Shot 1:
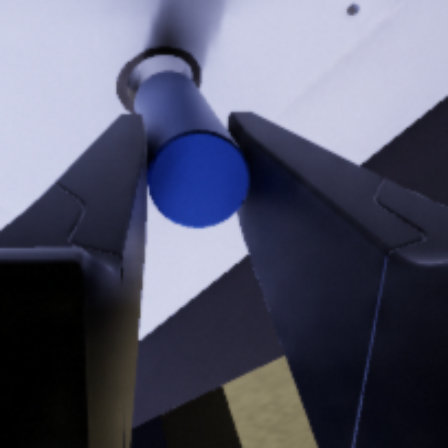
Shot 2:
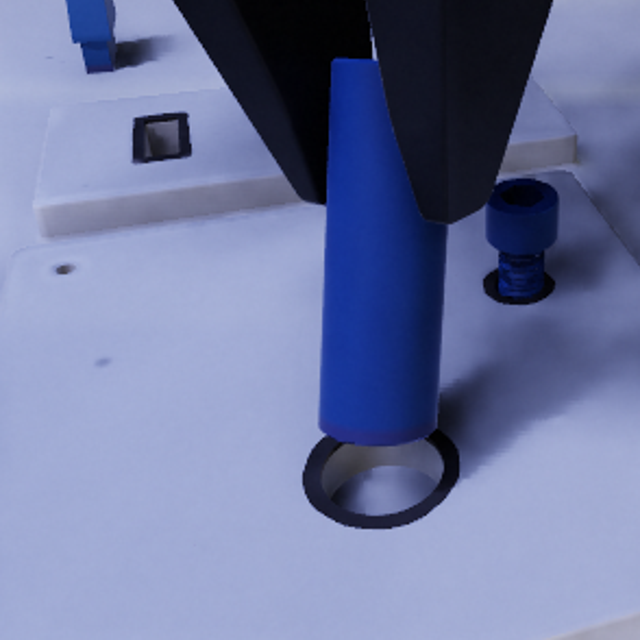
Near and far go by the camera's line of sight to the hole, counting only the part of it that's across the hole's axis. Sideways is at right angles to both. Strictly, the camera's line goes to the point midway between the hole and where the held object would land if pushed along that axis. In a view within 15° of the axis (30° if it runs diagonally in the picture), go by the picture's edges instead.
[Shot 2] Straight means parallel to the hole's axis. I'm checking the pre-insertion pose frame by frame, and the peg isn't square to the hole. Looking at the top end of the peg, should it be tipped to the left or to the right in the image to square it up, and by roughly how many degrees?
To the left, about 7°

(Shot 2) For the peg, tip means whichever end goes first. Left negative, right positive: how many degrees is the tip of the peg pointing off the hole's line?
-7°

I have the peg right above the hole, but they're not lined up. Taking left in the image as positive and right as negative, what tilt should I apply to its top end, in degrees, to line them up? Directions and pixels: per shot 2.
7°

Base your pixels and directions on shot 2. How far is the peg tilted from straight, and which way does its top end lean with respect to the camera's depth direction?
23 degrees, top end away from the camera

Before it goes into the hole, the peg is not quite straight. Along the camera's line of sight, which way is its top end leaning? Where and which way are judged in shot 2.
Away from the camera
